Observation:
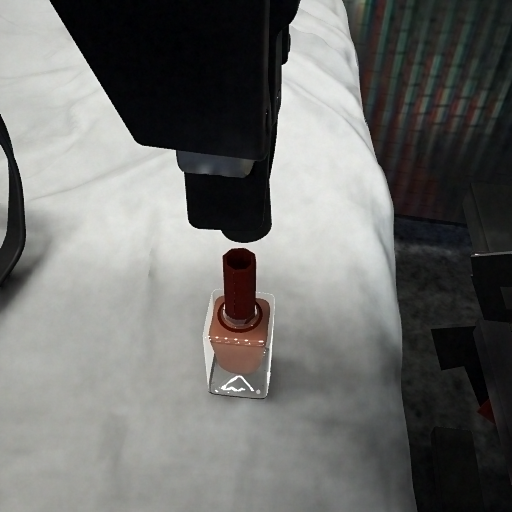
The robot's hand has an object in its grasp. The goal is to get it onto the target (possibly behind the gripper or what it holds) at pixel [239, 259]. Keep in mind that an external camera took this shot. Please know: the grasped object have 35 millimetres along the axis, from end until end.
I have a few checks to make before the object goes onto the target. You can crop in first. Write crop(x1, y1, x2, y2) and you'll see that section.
crop(180, 190, 290, 300)
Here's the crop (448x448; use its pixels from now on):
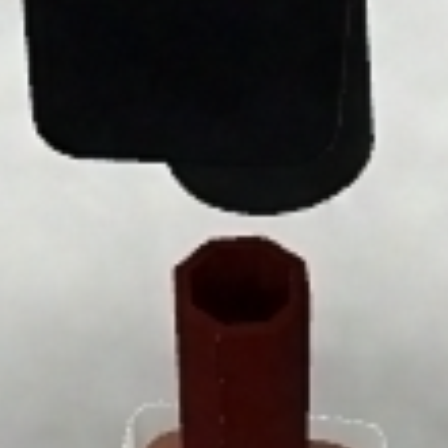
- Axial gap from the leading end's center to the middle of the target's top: 19.3 mm
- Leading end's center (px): (270, 145)
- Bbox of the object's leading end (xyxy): [165, 77, 374, 218]
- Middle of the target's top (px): (241, 285)
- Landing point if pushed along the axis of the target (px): (269, 307)
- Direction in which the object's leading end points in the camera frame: [0.06, 0.70, 0.72]

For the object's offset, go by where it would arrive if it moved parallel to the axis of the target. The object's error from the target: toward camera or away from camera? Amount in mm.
Toward camera, 2.6 mm.

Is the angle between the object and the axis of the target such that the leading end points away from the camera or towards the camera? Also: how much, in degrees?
1° towards
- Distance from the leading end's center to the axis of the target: 3.6 mm
